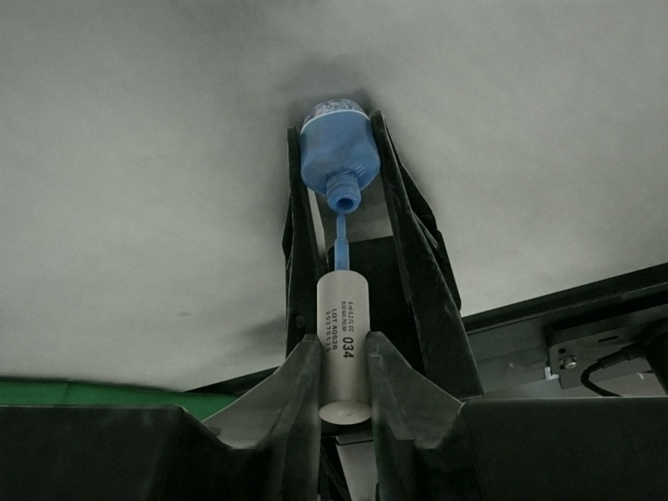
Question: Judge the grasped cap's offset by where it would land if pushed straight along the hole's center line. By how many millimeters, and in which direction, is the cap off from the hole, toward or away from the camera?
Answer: 4 mm away from the camera

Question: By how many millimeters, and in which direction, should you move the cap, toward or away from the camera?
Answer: 4 mm toward the camera

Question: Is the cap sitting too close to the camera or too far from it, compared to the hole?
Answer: Too far

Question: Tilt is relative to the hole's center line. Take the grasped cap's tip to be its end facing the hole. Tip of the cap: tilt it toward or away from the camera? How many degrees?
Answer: Toward, 5°

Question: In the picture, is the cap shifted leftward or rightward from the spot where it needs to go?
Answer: It's shifted leftward.

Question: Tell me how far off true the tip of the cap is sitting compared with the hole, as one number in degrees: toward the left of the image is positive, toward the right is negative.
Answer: -4°

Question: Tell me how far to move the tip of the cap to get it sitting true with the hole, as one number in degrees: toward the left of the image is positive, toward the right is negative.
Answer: 4°

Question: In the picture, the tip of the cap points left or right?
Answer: right
